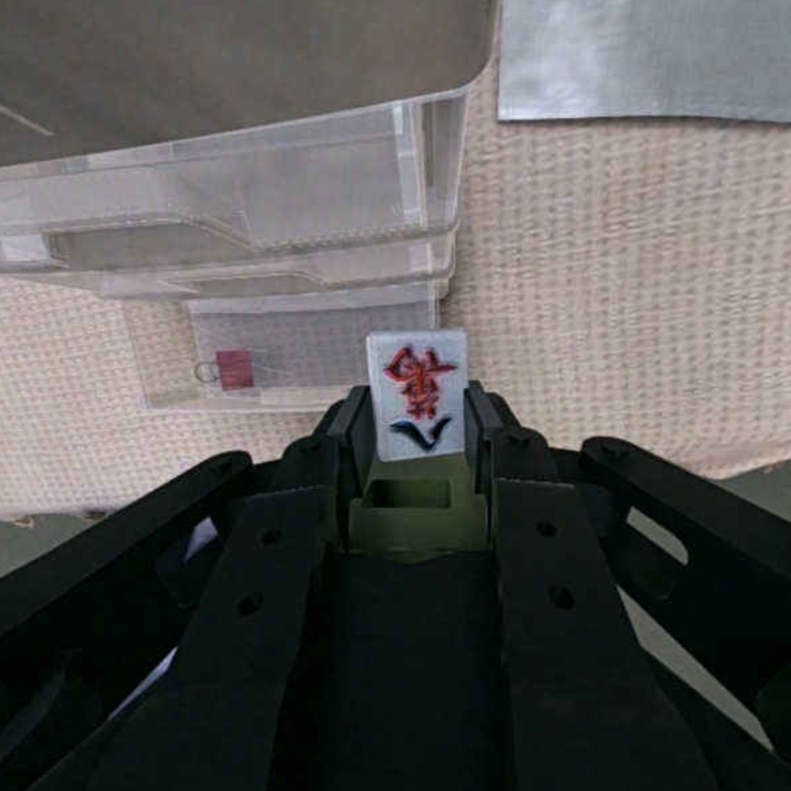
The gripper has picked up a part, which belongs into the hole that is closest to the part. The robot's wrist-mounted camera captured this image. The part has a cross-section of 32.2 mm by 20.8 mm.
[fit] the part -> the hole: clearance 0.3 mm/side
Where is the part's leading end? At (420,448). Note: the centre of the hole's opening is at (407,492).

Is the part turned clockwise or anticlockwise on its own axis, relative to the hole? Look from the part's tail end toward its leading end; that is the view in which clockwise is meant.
Anticlockwise

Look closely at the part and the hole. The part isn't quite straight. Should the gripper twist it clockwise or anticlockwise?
clockwise

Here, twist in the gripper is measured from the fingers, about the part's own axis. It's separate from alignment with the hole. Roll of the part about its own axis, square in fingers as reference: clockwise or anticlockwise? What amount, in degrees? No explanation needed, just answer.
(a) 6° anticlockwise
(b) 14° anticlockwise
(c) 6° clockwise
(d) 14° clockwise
b

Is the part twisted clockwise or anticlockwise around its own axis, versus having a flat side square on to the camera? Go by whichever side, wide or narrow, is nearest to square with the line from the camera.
Anticlockwise

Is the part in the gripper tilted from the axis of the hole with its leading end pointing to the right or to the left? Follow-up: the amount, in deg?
1° right

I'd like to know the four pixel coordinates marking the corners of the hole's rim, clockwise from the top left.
(372,479), (449,480), (451,508), (358,507)

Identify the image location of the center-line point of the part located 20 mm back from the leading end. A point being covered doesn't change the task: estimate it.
(417,395)

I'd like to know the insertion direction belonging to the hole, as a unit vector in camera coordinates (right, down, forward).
[0.04, 0.97, 0.22]

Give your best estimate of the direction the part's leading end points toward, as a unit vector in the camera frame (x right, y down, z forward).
[0.05, 0.98, 0.20]

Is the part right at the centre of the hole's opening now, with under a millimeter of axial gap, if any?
No

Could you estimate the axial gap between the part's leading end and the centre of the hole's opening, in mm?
17.8

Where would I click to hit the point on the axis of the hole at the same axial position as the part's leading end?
(405,449)

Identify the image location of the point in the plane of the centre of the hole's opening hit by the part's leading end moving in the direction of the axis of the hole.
(421,491)
